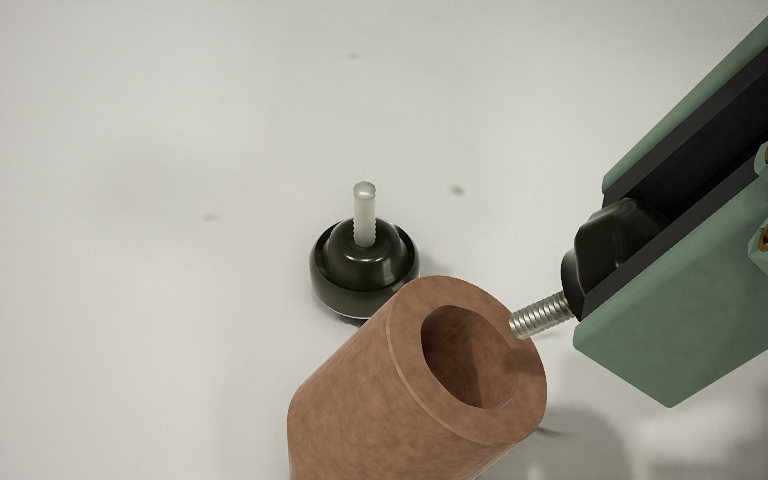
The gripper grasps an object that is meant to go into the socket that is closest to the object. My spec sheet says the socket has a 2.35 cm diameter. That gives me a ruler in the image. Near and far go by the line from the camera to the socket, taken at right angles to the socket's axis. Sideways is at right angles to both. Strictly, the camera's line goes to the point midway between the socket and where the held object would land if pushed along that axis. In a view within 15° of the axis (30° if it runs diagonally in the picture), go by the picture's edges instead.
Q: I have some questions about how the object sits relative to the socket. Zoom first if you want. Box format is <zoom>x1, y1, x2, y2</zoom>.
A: <zoom>380, 200, 660, 480</zoom>
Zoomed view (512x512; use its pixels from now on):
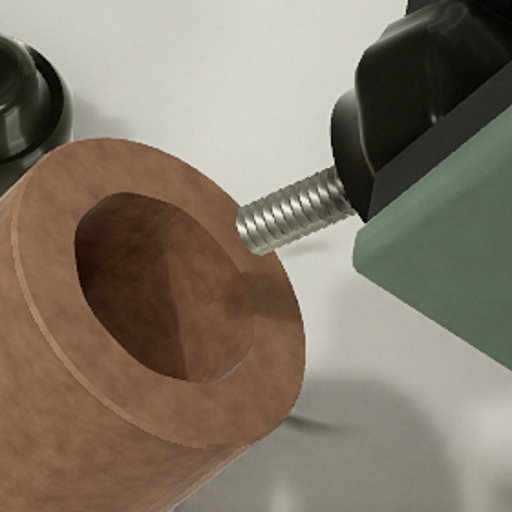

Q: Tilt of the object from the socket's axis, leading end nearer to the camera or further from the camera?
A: nearer

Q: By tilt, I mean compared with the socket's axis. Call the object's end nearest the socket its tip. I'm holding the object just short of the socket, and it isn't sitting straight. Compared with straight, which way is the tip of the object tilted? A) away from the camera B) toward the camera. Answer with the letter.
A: B

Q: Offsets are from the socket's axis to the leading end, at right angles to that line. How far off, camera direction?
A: 2 mm too far from the camera.

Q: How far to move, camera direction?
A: 2 mm toward the camera.

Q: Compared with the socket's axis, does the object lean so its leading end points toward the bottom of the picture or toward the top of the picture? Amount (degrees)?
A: up, 14°

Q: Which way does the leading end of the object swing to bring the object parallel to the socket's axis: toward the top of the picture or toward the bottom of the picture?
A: down
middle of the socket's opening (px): [165, 286]
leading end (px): [253, 230]
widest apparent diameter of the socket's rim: 217 px
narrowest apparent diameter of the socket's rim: 142 px
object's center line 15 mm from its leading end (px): [367, 179]
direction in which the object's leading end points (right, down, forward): [-0.72, 0.38, 0.58]
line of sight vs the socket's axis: 49°
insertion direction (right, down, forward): [-0.53, 0.54, 0.65]
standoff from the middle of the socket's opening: 13 mm
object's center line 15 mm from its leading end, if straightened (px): [340, 155]
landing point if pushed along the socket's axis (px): [185, 289]
